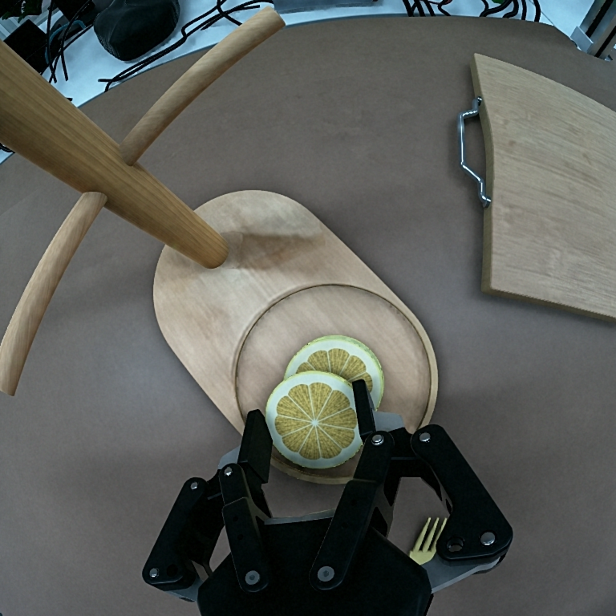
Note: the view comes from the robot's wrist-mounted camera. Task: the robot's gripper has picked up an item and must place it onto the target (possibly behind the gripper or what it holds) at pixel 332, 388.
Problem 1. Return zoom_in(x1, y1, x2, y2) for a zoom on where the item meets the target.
zoom_in(210, 240, 480, 510)
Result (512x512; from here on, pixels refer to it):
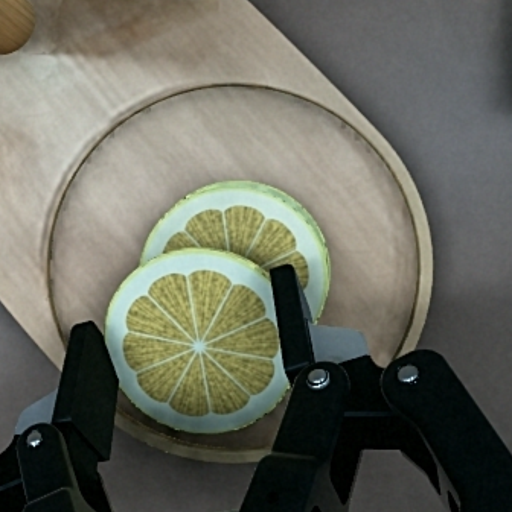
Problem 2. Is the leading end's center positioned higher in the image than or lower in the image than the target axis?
Lower
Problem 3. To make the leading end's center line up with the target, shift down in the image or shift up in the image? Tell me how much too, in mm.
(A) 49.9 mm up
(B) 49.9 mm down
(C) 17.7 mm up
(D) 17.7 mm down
C
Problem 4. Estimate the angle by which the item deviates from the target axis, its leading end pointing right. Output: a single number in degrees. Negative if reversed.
5
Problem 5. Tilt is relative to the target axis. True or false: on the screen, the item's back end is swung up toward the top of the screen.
False
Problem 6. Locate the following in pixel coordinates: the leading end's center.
[201, 342]
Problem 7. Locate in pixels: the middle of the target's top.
[232, 281]
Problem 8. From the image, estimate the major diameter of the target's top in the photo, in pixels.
191
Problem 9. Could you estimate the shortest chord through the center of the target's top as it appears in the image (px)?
186
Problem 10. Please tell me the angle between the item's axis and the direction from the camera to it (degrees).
21
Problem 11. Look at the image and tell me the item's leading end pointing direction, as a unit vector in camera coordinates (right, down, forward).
[0.20, 0.02, 0.98]
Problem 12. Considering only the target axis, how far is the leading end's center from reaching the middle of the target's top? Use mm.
Hard to tell when looking along the axis: roughly 0 to 20 mm. A side view would settle it.
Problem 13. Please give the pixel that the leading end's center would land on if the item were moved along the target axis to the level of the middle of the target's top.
[203, 337]
